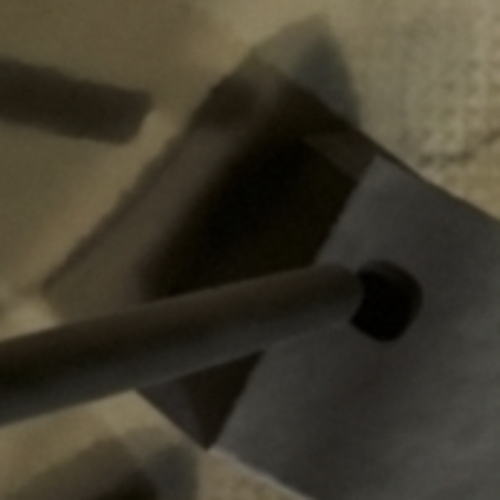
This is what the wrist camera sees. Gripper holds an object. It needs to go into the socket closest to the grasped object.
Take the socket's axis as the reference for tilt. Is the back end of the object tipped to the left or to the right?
left
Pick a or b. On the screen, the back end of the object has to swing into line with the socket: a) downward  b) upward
b
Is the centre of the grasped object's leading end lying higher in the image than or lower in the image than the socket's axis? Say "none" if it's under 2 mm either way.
none
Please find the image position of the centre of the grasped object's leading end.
(336, 292)
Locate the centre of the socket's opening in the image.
(382, 300)
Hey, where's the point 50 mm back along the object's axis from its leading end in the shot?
(215, 326)
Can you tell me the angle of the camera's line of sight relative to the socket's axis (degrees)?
7°
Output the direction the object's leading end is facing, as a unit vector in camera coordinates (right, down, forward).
[0.15, 0.08, 0.99]
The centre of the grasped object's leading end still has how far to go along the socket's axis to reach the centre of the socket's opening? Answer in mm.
Can't tell exactly when looking along the axis: about 0 to 24 mm. A side view would settle it.
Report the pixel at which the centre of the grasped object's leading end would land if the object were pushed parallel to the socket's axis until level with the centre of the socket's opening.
(331, 299)
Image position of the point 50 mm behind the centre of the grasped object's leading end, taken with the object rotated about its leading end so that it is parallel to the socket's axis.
(368, 252)
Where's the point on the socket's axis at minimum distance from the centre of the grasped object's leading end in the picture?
(388, 294)
